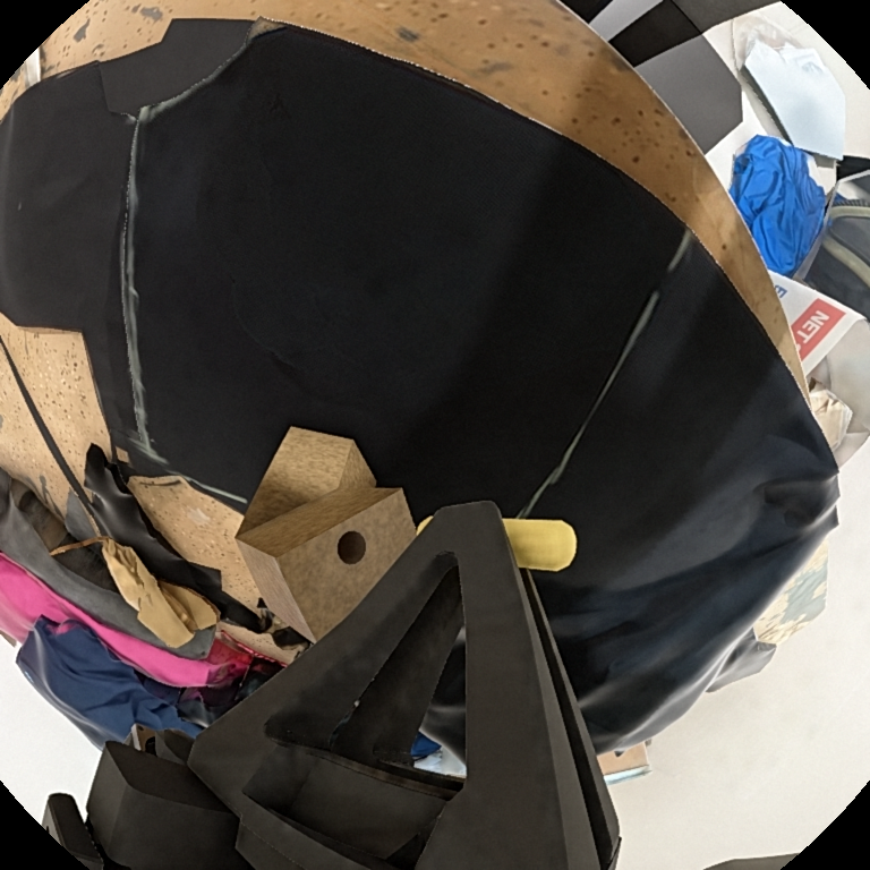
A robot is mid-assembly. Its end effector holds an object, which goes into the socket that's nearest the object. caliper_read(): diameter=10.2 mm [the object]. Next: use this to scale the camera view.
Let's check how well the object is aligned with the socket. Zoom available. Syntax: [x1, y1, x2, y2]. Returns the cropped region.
[280, 370, 610, 700]
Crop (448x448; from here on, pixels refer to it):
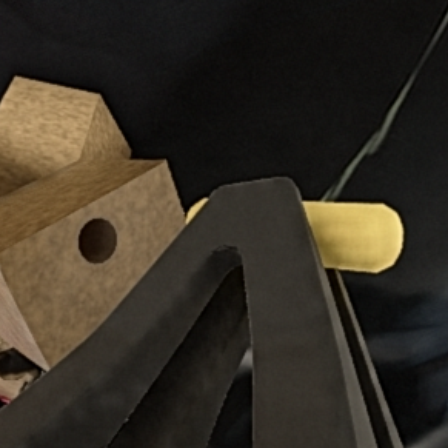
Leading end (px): (195, 222)
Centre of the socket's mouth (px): (98, 240)
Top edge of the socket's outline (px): (102, 217)
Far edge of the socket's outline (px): (117, 244)
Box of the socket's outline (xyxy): [77, 217, 117, 263]
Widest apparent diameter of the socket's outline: 46 px
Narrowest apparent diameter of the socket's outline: 39 px
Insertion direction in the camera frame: [-0.71, 0.10, 0.70]
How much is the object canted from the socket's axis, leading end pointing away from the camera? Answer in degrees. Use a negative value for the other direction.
-6.9
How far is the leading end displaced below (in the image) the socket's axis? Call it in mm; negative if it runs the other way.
-7.5
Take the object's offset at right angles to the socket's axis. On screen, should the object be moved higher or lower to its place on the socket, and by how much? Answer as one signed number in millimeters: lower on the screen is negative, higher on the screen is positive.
-7.5 mm
